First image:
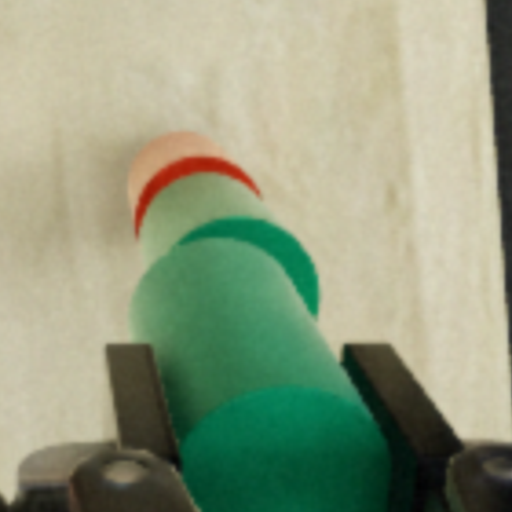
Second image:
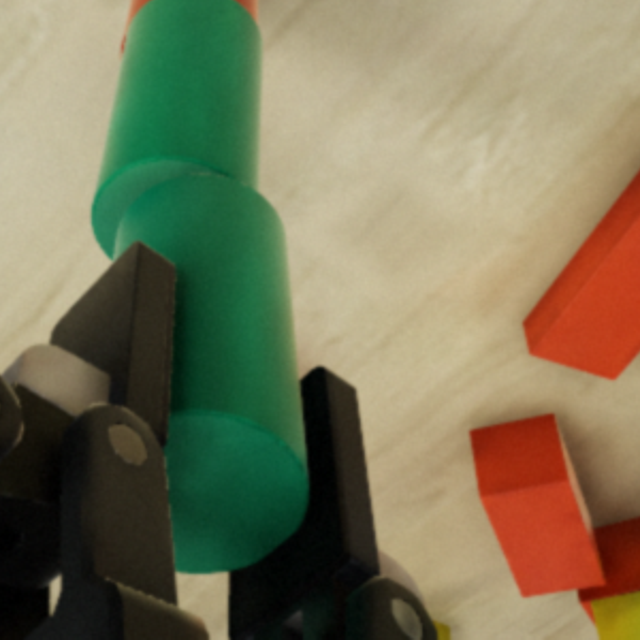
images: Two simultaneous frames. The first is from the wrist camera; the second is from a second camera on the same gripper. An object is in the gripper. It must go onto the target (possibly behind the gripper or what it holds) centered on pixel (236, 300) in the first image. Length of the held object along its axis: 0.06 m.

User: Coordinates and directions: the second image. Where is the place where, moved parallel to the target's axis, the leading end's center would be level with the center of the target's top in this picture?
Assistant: (202, 231)

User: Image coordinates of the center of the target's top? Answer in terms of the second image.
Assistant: (173, 225)

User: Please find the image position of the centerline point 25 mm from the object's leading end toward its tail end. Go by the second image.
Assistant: (199, 334)

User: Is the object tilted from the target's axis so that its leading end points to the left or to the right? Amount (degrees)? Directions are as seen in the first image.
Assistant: Left, 3°

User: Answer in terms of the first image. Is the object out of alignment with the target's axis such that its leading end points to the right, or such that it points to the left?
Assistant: Left

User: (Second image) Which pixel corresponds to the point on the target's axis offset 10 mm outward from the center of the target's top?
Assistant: (169, 263)

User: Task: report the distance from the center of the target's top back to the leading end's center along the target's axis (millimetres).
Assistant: 4 mm

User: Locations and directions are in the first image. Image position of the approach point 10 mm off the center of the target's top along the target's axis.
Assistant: (243, 314)

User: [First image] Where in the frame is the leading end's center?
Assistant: (212, 318)

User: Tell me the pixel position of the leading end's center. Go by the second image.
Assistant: (201, 245)

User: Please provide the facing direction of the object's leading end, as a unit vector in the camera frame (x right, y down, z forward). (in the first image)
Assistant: [-0.06, -0.35, 0.93]

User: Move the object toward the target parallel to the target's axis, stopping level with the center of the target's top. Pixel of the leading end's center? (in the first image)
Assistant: (210, 312)

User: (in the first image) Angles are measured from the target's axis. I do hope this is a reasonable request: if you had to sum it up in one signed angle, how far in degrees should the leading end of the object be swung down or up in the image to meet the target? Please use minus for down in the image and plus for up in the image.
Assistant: -7°

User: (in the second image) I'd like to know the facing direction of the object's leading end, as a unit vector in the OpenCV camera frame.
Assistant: [0.05, -0.53, 0.85]

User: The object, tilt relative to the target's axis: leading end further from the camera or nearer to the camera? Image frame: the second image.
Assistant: Further
